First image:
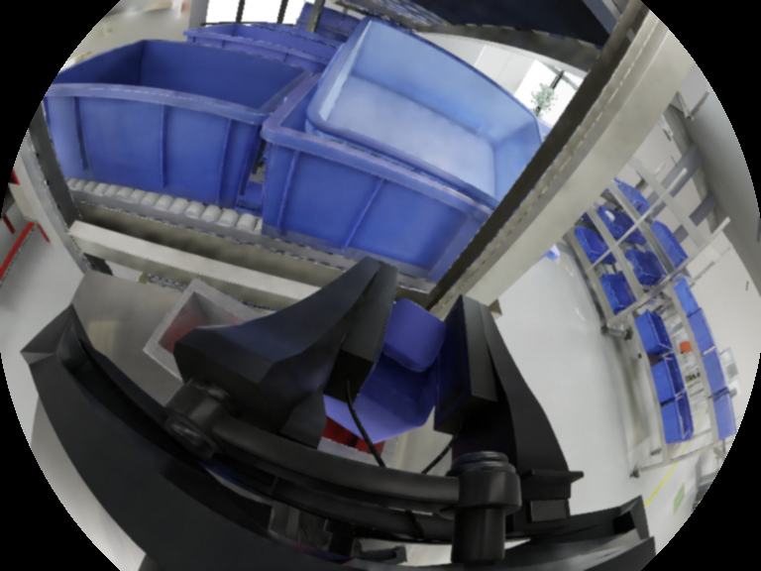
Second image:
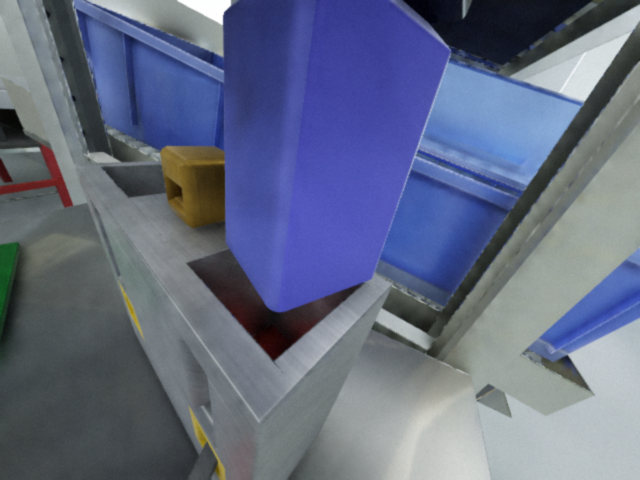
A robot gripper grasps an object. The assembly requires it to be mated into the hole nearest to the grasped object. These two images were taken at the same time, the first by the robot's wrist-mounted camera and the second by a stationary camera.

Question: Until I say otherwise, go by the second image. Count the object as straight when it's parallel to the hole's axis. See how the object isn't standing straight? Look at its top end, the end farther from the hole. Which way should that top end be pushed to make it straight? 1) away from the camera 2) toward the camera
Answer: 2
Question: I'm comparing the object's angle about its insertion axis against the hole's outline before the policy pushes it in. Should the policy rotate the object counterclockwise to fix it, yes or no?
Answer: Yes.
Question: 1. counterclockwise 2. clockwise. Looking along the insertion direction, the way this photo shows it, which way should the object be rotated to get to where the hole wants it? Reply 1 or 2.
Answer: 1
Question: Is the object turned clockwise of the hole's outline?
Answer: Yes.
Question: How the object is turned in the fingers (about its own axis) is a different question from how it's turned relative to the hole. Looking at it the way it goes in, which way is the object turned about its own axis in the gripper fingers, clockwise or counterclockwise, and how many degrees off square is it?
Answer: 14° clockwise
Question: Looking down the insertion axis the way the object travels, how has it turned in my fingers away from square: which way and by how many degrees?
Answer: Clockwise, 14 degrees
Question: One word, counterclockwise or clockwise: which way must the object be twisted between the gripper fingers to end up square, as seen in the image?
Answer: counterclockwise
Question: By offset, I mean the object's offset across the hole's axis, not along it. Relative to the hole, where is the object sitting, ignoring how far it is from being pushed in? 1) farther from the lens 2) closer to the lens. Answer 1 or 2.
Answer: 1
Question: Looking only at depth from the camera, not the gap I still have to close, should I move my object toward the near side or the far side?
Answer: Toward the near side.
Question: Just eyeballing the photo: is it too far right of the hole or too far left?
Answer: It's too far right.
